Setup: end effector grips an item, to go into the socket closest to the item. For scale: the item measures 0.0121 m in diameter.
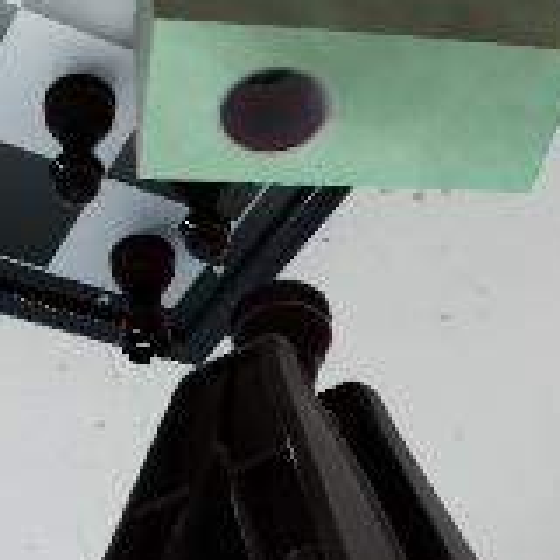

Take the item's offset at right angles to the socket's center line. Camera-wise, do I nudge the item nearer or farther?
nearer
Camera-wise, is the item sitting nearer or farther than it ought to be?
farther
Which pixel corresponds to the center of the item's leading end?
x=277, y=312
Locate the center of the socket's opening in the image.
x=273, y=112
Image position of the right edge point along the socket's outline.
x=326, y=104
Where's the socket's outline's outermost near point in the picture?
x=268, y=70
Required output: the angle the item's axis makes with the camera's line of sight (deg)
50°
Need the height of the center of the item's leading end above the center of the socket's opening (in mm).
24 mm
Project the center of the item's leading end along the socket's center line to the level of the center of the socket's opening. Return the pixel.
x=256, y=171
